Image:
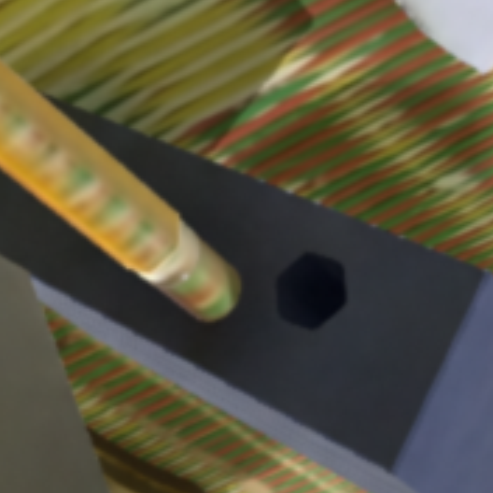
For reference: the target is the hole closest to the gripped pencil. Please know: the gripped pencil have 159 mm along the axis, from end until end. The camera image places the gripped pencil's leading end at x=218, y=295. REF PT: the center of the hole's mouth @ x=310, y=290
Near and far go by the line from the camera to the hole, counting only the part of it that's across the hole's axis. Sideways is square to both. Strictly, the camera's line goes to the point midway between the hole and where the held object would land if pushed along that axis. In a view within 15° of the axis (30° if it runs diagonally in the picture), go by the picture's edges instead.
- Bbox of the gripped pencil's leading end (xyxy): [192, 267, 245, 325]
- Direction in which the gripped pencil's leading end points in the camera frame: [0.58, 0.57, 0.58]
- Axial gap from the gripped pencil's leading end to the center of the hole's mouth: 3 mm
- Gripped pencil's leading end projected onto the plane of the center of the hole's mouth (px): x=232, y=307
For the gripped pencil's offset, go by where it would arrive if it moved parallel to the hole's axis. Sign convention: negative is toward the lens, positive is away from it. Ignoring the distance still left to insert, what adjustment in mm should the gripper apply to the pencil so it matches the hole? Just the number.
-6
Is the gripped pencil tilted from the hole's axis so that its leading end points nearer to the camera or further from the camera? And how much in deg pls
5.6° nearer
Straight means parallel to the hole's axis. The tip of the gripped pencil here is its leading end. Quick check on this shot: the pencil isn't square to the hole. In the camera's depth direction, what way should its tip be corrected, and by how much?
Away from the camera, 5.6°
